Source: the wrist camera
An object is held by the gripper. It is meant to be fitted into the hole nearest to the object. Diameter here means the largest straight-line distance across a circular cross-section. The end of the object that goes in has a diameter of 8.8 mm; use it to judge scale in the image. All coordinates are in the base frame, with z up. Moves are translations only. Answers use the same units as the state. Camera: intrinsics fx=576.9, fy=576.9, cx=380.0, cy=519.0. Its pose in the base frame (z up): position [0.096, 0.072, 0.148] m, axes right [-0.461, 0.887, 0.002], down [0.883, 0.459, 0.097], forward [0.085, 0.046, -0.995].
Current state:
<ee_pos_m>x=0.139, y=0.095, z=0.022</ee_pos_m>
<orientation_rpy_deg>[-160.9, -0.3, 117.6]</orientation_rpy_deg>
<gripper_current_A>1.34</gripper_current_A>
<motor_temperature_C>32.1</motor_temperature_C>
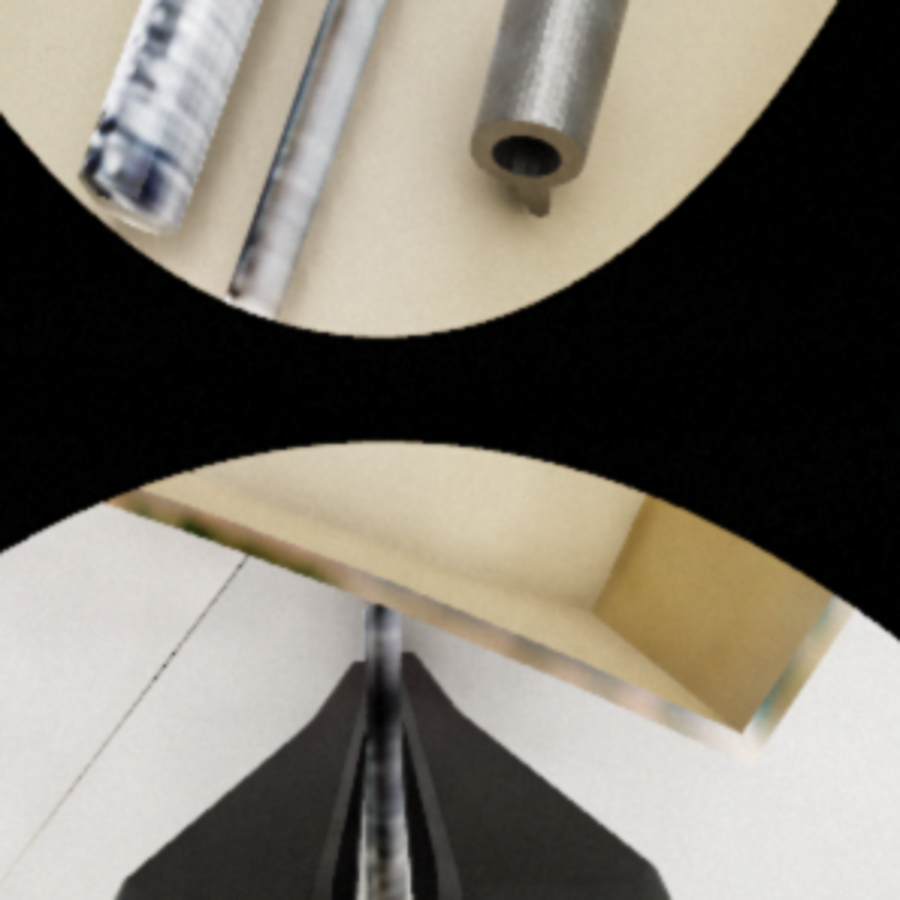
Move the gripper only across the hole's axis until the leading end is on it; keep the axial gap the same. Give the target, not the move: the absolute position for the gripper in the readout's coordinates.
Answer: x=0.138, y=0.100, z=0.029
